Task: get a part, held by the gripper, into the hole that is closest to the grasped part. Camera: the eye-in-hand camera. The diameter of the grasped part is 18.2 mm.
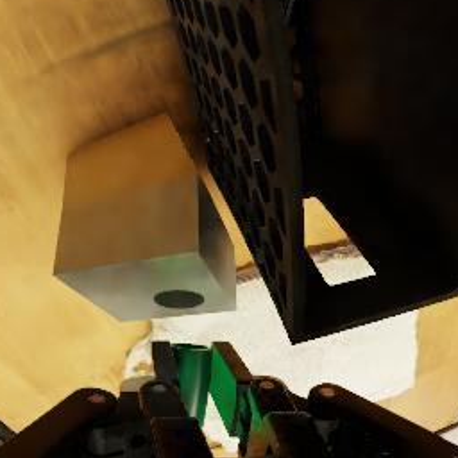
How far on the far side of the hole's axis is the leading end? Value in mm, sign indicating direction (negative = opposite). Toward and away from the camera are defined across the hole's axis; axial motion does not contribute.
-7.9

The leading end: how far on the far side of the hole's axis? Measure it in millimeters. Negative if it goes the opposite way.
-7.9

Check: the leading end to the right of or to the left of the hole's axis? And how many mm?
Right, 5.0 mm

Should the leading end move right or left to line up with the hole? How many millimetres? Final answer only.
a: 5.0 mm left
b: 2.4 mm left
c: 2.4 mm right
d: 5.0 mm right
a

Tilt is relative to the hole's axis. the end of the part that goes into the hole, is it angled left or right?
right

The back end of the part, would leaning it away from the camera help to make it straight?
No
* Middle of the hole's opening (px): [179, 299]
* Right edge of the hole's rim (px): [204, 300]
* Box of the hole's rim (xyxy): [153, 290, 204, 308]
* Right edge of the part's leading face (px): [213, 348]
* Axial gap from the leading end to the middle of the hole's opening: 22.7 mm
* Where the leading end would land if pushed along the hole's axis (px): [191, 293]
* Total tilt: 24 degrees
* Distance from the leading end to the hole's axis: 9.3 mm
